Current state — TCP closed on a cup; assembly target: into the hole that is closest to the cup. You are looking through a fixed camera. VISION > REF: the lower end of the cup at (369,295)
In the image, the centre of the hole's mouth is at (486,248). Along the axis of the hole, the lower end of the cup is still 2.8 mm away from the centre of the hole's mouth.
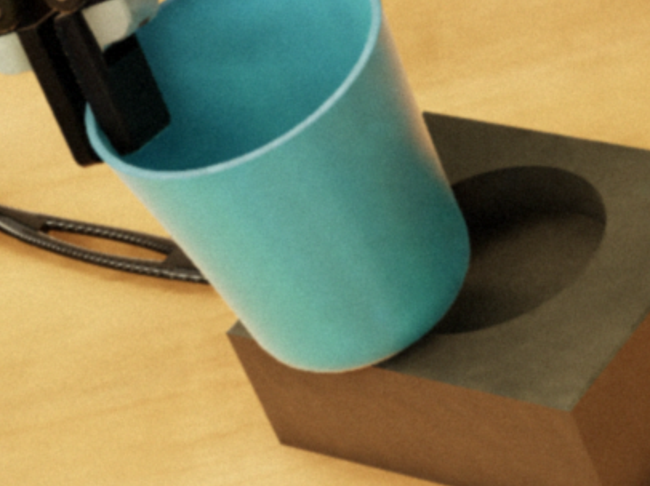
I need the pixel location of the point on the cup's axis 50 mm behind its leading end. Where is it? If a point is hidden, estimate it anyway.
(288,157)
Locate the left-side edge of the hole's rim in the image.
(370,300)
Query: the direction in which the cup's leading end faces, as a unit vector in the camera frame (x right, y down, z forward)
[0.38, 0.72, 0.59]
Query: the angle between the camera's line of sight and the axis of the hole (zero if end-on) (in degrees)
54°
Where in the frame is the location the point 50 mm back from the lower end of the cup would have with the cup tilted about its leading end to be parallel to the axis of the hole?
(300,144)
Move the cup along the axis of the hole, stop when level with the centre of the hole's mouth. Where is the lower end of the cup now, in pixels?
(373,303)
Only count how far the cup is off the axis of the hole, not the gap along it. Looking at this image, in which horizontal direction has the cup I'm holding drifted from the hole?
To the left.
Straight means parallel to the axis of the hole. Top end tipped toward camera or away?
toward
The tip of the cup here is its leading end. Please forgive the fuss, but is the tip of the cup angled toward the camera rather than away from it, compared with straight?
No
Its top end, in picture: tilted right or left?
left
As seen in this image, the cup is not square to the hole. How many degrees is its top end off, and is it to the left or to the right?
4 degrees, to the left
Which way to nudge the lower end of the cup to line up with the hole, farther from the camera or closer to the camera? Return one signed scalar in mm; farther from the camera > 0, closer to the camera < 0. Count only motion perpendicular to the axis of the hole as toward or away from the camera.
2
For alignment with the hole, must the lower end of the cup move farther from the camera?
Yes
